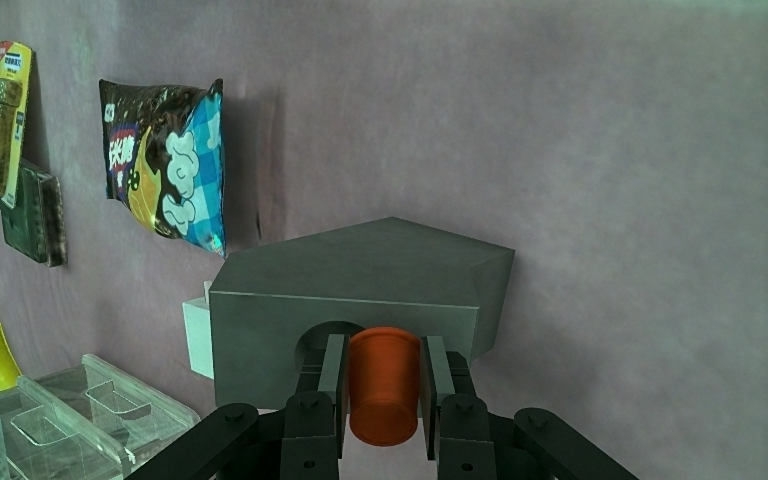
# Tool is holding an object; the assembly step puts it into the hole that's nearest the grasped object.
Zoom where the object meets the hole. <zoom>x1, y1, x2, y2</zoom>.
<zoom>230, 190, 520, 480</zoom>
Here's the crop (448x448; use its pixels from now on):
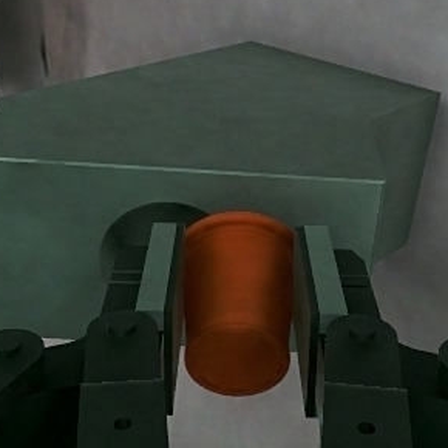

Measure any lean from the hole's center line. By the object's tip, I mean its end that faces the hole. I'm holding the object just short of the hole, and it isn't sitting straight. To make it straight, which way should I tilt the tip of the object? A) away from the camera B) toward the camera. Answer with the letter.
A

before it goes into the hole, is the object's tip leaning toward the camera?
yes

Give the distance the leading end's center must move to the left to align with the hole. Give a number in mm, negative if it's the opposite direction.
+16

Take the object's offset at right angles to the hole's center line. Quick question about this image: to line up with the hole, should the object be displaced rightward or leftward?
It should be displaced leftward.

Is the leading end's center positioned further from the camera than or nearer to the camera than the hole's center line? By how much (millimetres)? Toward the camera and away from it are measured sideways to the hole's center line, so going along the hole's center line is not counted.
Nearer, 6 mm
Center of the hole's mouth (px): (168, 261)
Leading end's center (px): (239, 261)
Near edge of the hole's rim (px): (171, 202)
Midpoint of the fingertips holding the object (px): (239, 279)
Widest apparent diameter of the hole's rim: 139 px
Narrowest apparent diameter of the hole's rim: 114 px
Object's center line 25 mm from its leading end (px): (237, 348)
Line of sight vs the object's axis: 44°
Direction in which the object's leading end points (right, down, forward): [0.01, -0.54, 0.84]
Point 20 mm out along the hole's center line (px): (161, 316)
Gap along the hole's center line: 7 mm
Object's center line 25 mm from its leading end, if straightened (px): (238, 335)
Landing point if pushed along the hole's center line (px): (239, 243)
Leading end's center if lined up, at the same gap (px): (166, 279)
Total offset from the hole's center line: 18 mm
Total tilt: 9°
